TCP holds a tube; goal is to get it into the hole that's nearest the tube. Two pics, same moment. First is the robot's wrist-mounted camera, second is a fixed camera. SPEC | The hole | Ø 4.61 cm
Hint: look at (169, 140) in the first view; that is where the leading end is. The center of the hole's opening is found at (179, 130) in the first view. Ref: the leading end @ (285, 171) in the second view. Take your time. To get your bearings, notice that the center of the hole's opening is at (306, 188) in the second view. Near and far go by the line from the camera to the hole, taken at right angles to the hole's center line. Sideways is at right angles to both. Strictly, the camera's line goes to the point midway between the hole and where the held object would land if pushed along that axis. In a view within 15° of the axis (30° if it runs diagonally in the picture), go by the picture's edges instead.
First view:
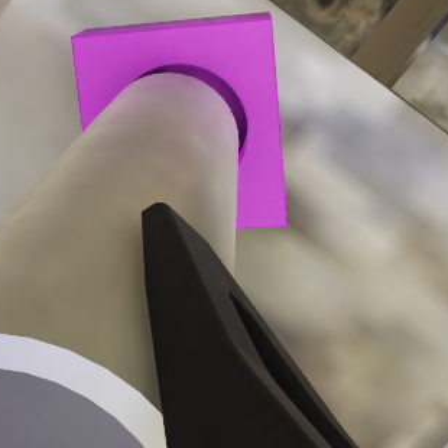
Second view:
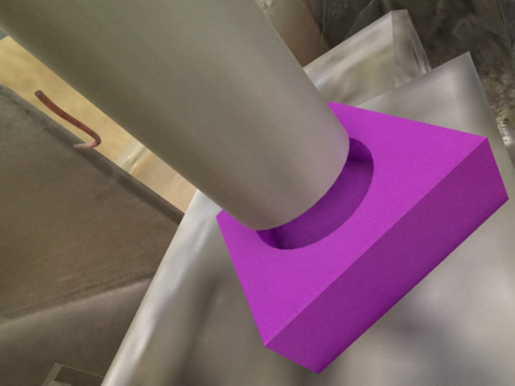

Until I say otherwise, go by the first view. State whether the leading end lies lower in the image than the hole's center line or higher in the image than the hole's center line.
Lower
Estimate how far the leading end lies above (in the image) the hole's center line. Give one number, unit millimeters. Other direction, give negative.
-1.3
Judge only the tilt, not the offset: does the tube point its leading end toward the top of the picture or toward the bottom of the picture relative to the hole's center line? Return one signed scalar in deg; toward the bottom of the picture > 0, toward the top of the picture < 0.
0.4
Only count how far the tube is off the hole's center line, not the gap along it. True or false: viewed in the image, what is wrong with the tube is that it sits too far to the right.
False
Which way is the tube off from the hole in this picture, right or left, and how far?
Left, 2.7 mm
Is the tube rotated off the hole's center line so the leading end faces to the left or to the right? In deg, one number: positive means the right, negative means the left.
0.4
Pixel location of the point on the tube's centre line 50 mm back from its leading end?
(149, 187)
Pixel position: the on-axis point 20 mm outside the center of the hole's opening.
(174, 146)
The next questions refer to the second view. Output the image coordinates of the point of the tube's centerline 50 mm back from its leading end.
(165, 43)
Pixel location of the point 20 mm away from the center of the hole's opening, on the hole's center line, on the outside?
(269, 149)
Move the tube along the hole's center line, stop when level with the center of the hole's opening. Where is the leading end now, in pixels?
(300, 187)
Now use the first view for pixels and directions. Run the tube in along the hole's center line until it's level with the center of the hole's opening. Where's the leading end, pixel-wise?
(171, 134)
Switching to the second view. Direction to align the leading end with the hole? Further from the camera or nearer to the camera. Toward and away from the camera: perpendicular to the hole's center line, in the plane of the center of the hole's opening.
Nearer
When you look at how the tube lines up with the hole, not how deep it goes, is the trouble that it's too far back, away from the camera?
Yes
